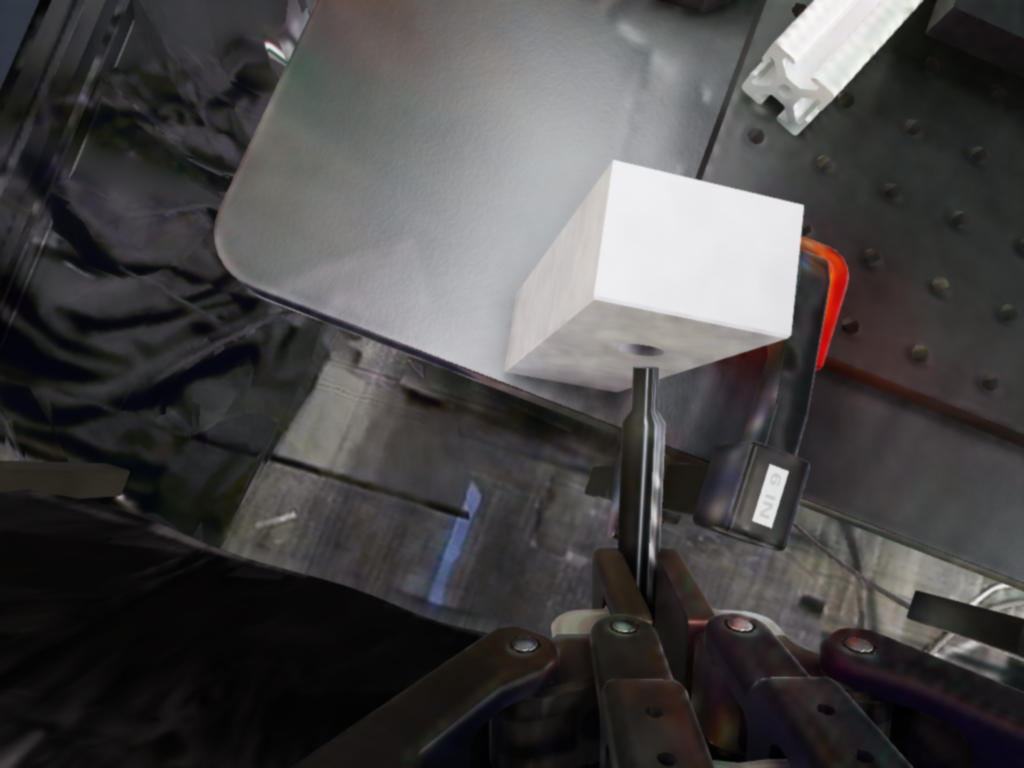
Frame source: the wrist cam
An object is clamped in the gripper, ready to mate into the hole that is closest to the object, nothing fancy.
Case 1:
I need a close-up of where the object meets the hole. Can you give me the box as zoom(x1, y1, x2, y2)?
zoom(540, 310, 740, 510)
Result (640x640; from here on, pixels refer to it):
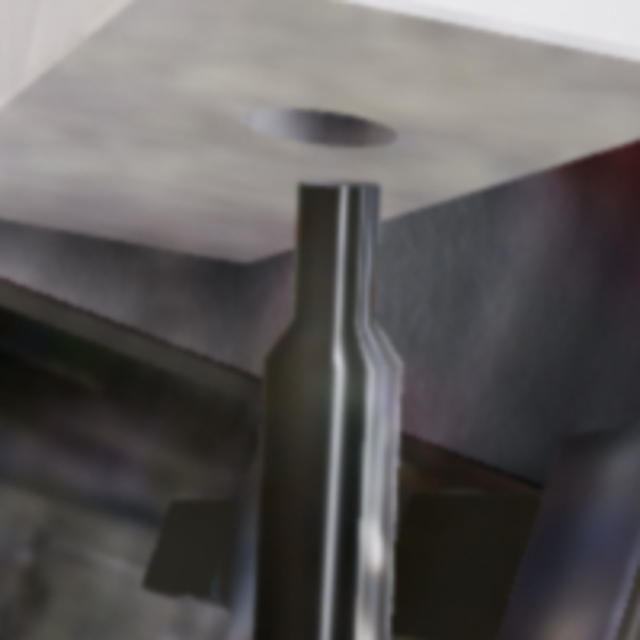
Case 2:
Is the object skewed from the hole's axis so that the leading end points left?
Yes
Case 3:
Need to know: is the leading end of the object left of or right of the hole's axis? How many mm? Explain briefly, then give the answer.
Leading end at (339, 183), hole at (318, 128)
Gap along the axis ≈ 4.0 mm
Pushed straight in, it lands at (346, 130)
Its miss has a component of 27.9 px right
Scale that way ≈ 13.87 px/mm
Offset = 27.9 / 13.87 = 2.0 mm
So: Right, 2.0 mm
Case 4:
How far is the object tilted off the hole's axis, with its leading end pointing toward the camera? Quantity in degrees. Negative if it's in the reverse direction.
15
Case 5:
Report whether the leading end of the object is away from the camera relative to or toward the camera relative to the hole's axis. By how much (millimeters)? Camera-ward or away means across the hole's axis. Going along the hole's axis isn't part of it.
Toward, 0.4 mm
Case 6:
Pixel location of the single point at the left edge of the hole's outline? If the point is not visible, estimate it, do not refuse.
(238, 118)
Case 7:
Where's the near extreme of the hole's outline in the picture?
(320, 110)
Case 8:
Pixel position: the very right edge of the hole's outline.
(398, 137)
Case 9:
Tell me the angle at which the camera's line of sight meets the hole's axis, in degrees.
78°
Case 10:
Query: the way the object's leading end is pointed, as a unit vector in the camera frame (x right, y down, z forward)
[0.02, -0.99, -0.10]
